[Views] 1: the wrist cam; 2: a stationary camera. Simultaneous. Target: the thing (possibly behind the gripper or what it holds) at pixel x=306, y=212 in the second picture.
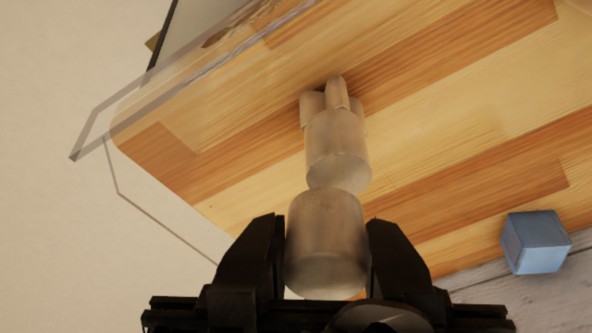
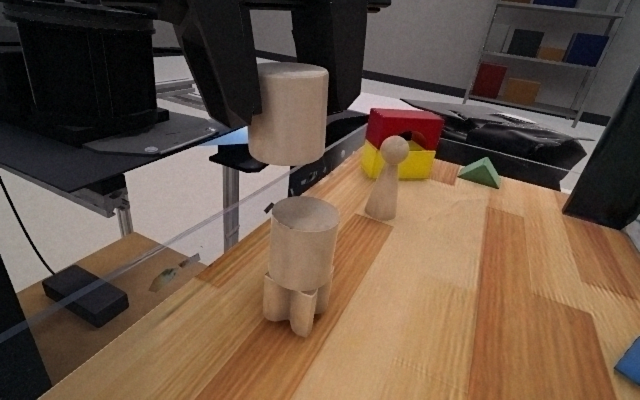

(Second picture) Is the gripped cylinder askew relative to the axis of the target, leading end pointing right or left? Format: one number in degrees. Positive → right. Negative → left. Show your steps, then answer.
Leading end at [287, 151]
30 mm back along its center line: [286, 69]
If it were straight, that would be at [293, 70]
The difference has a component of 6.6 px left
At about 2.93 px/mm, that's 6.6 / 2.93 = 2.3 mm
Its tail end leans asin(2.3 / 30) = 4° that way, so its leading end points right
=> 4
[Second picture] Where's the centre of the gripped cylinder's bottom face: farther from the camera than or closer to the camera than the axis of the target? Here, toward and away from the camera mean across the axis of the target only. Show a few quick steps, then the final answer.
The second picture: leading end at [287, 151], target at [306, 212]
The first picture: leading end at [325, 211], target at [339, 178]
Let g be the gap along the axis, d the offset away from the second picture's camera, and s the offset to the right in the second picture
s ≈ -10.0 mm
In the second picture it looks 22.2 mm out along the axis: 0.86 g + 0.51 d + 0.02 s = 22.2
In the first picture it looks 12.2 mm out along the axis: 0.72 g - 0.56 d + 0.42 s = 12.2
Solving: g = 24.6 mm, d = 2.4 mm
=> farther
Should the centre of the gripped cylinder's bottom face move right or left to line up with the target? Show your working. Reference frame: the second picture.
Leading end at [287, 151], target at [306, 212]
Gap along the axis ≈ 24.7 mm
Pushed straight on, it lands at [282, 207]
Its miss has a component of 24.0 px left
Scale that way ≈ 2.4 px/mm
Offset = 24.0 / 2.4 = 10.0 mm
=> right
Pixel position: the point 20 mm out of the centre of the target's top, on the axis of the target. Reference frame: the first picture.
[343, 213]
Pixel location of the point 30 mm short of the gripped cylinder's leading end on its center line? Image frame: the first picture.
[324, 278]
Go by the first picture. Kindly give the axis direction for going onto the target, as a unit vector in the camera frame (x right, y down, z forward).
[-0.02, -0.70, 0.72]
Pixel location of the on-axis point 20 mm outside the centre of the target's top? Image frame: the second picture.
[311, 168]
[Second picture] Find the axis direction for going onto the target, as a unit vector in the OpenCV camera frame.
[-0.12, 0.87, 0.47]
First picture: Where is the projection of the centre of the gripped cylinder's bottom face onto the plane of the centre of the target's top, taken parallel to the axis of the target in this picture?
[322, 166]
